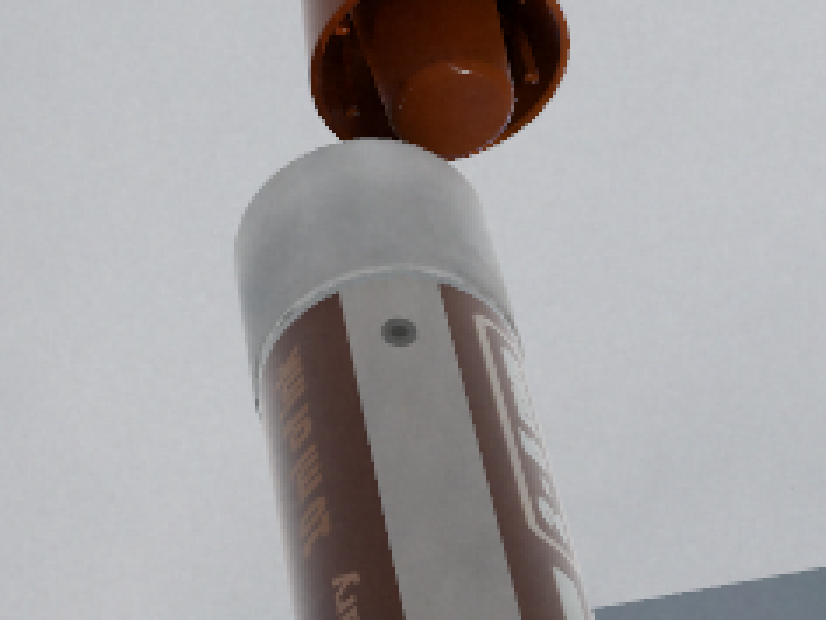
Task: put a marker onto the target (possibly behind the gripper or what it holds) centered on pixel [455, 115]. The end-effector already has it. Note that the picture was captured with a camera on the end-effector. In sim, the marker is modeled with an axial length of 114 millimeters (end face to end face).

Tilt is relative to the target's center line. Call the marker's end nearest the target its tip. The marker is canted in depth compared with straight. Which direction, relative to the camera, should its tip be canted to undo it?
Toward the camera
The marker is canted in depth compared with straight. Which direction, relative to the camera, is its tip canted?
Away from the camera
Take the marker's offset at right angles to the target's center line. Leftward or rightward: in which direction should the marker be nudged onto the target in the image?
Rightward
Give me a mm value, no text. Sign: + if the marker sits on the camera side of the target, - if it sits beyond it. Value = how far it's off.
-4.2
